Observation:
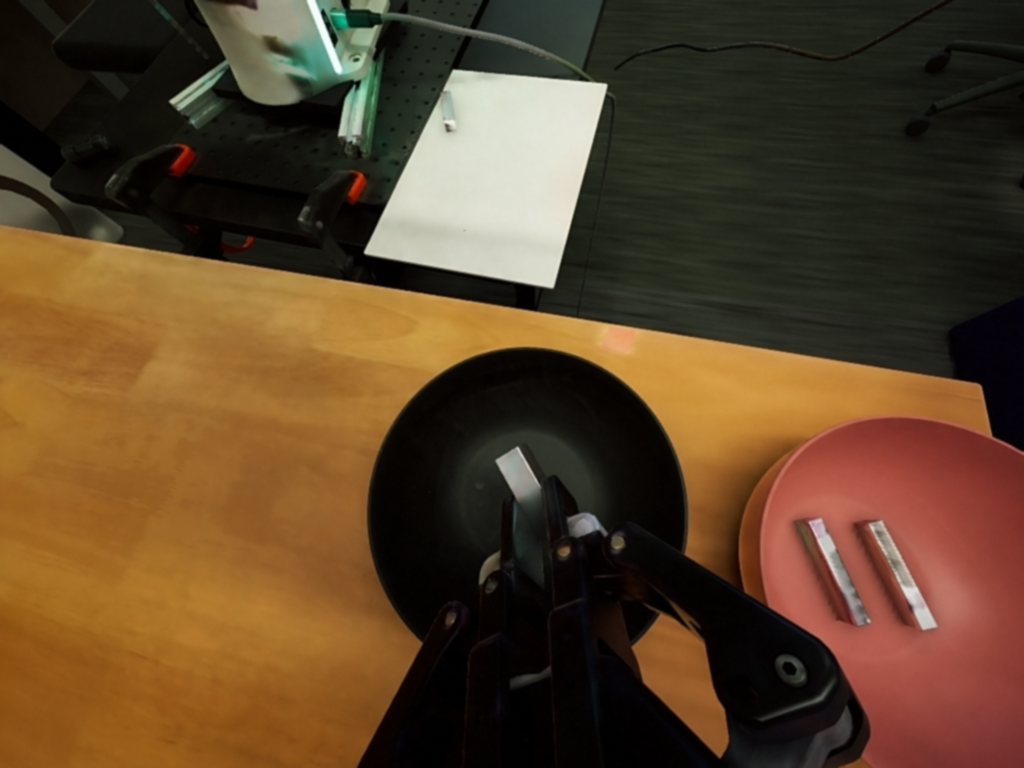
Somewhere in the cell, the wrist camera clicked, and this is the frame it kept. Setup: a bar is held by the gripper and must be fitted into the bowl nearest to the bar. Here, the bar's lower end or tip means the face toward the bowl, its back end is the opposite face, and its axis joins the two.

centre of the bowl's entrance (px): [522, 490]
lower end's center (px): [544, 499]
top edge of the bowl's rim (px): [521, 349]
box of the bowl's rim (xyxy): [370, 349, 684, 679]
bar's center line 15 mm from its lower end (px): [539, 509]
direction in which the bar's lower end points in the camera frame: [0.24, 0.01, 0.97]
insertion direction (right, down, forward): [0.07, 0.34, 0.94]
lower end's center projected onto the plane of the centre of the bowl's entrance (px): [544, 500]
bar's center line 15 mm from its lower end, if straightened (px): [545, 498]
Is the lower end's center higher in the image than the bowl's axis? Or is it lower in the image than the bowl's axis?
lower
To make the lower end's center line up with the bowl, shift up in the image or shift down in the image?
up
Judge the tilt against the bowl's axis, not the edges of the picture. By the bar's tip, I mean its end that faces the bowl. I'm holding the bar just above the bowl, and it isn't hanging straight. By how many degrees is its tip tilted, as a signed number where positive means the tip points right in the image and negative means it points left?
10°
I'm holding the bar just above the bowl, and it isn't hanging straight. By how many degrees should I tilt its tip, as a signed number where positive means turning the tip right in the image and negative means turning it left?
-10°
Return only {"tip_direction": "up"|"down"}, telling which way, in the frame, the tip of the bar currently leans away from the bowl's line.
{"tip_direction": "up"}
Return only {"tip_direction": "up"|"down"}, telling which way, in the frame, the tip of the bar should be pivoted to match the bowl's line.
{"tip_direction": "down"}
